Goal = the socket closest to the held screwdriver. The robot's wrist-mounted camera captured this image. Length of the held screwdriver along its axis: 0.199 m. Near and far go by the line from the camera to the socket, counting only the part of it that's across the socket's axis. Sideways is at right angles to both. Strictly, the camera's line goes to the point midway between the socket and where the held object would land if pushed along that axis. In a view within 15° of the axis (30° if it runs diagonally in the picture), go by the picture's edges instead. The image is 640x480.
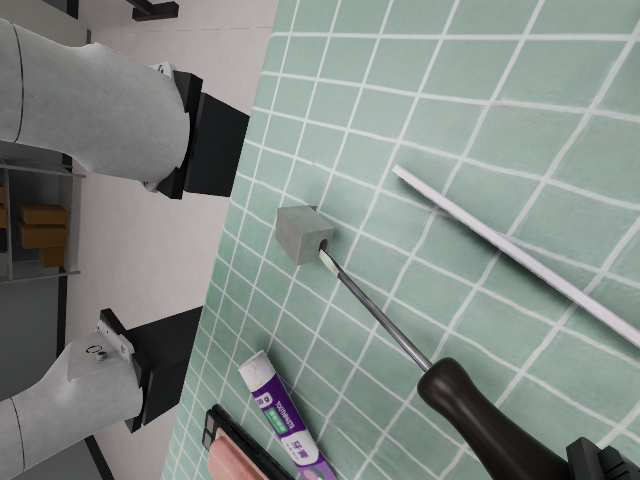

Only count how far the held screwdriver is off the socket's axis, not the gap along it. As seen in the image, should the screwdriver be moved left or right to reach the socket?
Right
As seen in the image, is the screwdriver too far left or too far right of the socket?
Too far left
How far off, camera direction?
8.5 mm too close to the camera.
